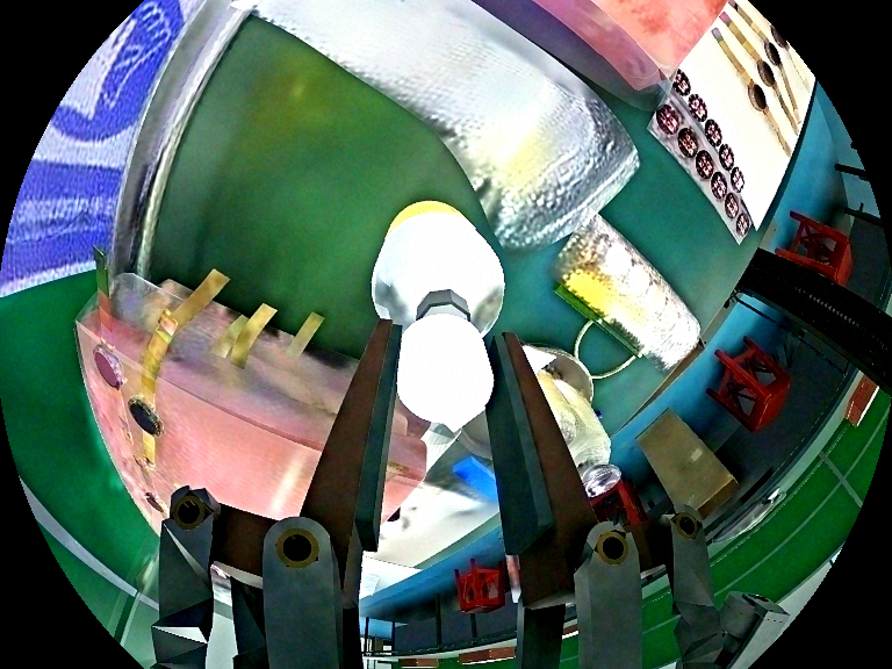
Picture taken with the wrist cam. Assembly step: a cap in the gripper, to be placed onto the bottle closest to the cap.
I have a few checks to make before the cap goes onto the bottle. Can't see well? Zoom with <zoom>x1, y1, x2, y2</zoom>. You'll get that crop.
<zoom>340, 230, 520, 410</zoom>
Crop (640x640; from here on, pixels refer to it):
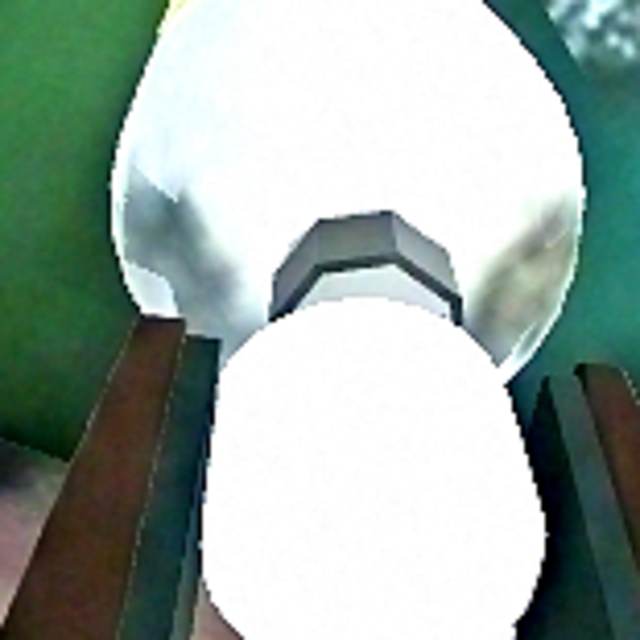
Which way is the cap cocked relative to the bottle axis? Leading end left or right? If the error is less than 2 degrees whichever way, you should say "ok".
ok
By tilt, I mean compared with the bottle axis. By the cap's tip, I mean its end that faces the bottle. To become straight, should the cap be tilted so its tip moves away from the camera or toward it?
It should be tilted so its tip moves away from the camera.
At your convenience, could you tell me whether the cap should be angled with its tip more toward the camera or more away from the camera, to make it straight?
Away
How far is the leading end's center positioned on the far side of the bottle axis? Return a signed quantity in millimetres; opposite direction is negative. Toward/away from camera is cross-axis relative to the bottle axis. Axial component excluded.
-3
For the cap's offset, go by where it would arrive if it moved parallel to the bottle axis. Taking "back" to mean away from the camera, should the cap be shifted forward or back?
back
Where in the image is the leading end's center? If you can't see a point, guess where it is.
x=360, y=433
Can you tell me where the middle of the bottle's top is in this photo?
x=368, y=347
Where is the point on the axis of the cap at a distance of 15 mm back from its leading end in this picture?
x=364, y=540
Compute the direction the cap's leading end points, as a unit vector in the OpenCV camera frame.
[-0.04, -0.54, 0.84]
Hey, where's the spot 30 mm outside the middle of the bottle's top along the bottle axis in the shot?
x=381, y=493
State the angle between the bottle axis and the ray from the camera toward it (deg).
26 degrees
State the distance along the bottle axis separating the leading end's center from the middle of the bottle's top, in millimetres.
25 mm
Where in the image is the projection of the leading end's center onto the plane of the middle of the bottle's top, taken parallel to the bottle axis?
x=353, y=321
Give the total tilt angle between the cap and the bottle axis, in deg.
5 degrees
